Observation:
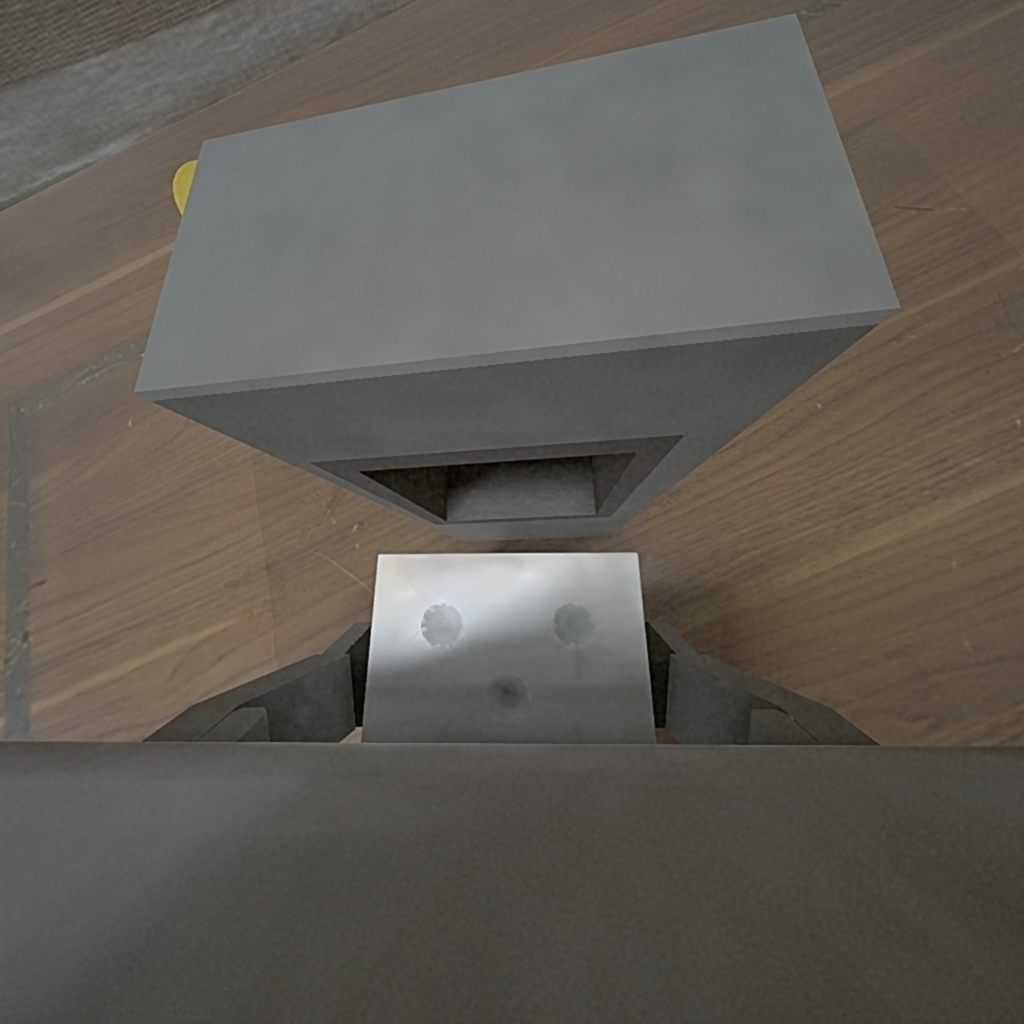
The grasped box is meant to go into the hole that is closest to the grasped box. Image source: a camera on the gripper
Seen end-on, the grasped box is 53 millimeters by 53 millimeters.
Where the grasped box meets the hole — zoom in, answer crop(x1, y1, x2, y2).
crop(240, 290, 740, 790)
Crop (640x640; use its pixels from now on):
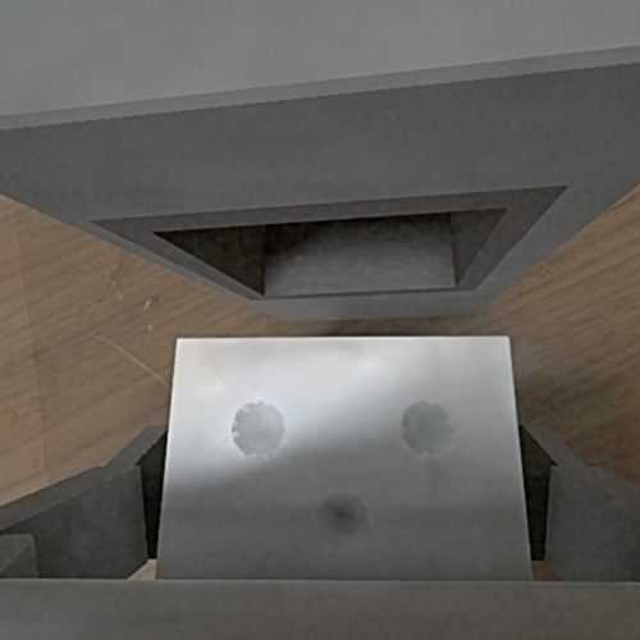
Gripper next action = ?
Turn the grasped box 6.5° counterclockwise, as seen from its rear end. Then guide it straight in.
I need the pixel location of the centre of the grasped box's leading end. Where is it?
(345, 347)
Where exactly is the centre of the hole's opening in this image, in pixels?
(344, 267)
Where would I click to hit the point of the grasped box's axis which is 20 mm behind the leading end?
(345, 443)
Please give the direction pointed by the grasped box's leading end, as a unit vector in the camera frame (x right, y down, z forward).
[0.00, -0.97, 0.23]
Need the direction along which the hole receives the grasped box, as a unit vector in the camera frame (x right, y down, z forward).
[-0.02, -0.98, 0.22]
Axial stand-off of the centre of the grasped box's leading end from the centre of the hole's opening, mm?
19 mm
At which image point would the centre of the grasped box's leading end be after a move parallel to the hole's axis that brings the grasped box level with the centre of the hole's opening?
(343, 267)
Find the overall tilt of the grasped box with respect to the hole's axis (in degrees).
1.1
